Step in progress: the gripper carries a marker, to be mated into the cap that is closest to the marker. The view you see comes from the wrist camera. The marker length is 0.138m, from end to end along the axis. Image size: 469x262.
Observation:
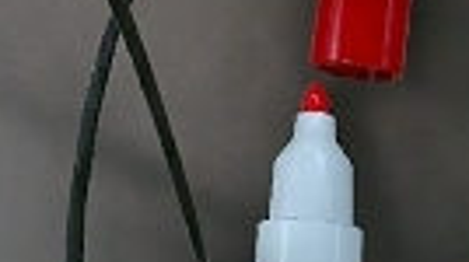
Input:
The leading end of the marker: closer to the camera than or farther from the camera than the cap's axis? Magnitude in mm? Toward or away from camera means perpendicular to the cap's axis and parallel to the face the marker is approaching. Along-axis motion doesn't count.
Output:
Can't tell exactly from this view: probably between 15 mm closer and 1 mm farther. A closer look or another angle would help.

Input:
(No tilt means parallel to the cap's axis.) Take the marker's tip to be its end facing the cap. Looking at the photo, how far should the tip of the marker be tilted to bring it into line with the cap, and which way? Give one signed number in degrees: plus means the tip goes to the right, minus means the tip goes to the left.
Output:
5°

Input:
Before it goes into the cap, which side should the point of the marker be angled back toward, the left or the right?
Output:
It should be angled back toward the right.

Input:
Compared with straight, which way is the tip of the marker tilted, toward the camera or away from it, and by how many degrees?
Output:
Away from the camera, 11°

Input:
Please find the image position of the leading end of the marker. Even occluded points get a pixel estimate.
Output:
[317, 84]

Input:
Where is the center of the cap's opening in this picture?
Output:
[355, 72]

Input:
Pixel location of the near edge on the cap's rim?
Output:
[357, 66]

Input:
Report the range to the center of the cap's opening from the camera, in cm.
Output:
13.1 cm

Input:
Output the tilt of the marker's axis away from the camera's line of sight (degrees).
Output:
71

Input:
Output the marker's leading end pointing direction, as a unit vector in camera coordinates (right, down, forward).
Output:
[0.07, -0.91, 0.42]

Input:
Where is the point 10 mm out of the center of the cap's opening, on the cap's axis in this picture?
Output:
[348, 128]

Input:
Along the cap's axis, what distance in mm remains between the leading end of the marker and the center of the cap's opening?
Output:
4 mm

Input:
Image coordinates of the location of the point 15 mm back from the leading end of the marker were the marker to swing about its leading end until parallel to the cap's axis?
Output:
[304, 171]

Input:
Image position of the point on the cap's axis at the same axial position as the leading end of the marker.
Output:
[352, 92]

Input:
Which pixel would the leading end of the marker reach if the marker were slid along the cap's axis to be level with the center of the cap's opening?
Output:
[319, 64]
